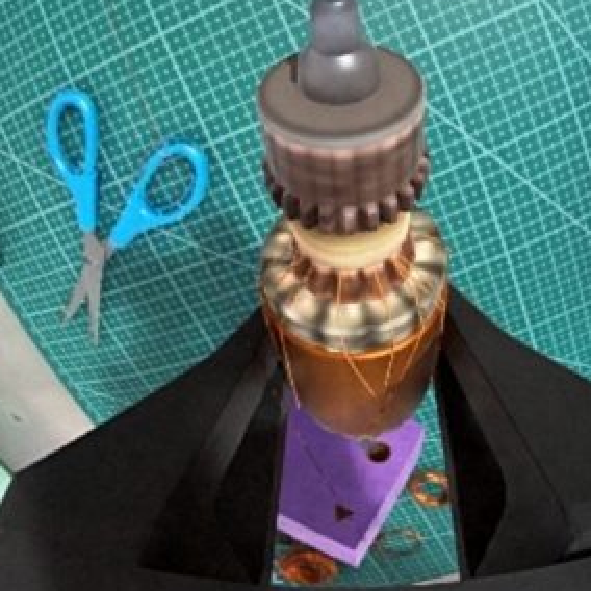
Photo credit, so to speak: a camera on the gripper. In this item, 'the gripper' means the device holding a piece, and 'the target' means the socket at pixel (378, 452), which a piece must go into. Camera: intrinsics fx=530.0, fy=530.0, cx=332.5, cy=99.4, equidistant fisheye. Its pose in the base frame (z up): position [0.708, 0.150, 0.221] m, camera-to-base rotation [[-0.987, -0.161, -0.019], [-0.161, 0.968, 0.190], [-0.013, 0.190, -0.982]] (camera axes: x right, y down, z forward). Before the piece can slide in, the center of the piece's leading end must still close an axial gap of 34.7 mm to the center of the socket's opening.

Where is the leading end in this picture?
(366, 442)
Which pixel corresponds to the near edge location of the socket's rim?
(378, 462)
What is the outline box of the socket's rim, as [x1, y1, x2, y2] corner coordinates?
[366, 442, 390, 462]
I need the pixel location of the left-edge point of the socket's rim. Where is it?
(366, 452)
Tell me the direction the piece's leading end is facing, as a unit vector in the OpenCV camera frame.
[0.07, 0.80, 0.59]
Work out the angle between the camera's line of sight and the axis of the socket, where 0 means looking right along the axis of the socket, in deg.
23
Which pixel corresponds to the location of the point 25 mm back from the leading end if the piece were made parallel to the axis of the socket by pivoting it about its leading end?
(365, 408)
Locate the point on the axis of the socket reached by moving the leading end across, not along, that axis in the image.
(379, 413)
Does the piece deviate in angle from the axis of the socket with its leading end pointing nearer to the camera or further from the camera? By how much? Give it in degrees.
8° further
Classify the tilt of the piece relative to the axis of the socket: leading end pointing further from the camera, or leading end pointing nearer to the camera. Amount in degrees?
8° further
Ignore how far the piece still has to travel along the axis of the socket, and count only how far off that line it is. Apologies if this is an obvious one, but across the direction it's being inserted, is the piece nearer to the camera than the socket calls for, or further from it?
nearer
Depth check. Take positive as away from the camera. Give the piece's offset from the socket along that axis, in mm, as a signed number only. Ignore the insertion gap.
-11
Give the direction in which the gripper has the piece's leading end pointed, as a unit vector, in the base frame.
[-0.21, 0.88, -0.43]
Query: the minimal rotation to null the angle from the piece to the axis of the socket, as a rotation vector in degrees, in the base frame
[8, 1, -1]
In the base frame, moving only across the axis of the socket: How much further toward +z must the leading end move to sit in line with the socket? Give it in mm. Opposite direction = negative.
-10
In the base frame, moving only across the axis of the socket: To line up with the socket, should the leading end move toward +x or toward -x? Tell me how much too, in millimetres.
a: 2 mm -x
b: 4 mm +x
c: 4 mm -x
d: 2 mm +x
c
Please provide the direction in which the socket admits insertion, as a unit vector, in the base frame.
[-0.20, 0.93, -0.30]
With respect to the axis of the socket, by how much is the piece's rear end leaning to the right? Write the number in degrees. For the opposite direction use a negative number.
-1
